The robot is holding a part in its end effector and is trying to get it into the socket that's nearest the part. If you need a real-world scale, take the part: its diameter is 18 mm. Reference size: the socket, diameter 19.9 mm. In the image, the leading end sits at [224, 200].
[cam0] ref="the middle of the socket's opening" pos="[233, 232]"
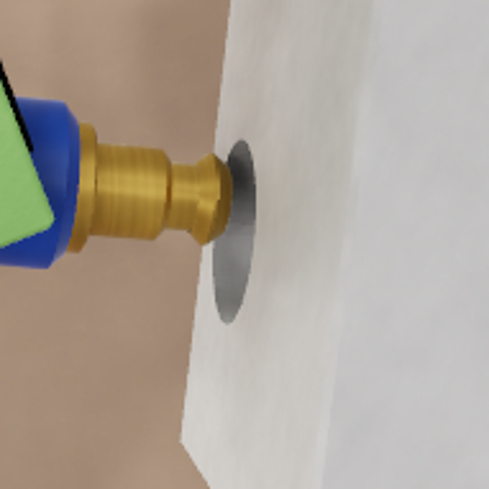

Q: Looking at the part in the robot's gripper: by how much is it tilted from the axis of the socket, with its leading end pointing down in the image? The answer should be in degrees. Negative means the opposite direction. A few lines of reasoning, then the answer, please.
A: Leading end at [224, 200]
10 mm back along its center line: [132, 192]
If it were straight, that would be at [131, 193]
The difference has a component of 1.1 px up in the image
At about 9.41 px/mm, that's 1.1 / 9.41 = 0.1 mm
Its rear end leans asin(0.1 / 10) = 1° that way, so its leading end points down in the image
Answer: +1
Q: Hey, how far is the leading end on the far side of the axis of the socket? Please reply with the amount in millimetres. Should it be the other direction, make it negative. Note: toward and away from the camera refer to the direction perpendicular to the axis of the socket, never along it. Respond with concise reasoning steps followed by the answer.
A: Leading end at [224, 200], socket at [233, 232]
Gap along the axis ≈ 1.5 mm
Pushed straight in, it lands at [238, 202]
Its miss has a component of 2.2 px closer to the camera
Scale that way ≈ 2.07 px/mm
Offset = 2.2 / 2.07 = 1.1 mm
Answer: -1.1
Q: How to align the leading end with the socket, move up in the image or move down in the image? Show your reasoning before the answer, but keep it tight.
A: Leading end at [224, 200], socket at [233, 232]
Gap along the axis ≈ 1.5 mm
Pushed straight in, it lands at [238, 202]
Its miss has a component of 30.2 px up in the image
Scale that way ≈ 9.36 px/mm
Offset = 30.2 / 9.36 = 3.2 mm
Answer: down
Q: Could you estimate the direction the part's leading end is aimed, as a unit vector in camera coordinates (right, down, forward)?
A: [0.99, 0.09, 0.08]
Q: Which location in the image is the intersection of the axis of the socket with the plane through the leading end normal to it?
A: [219, 230]
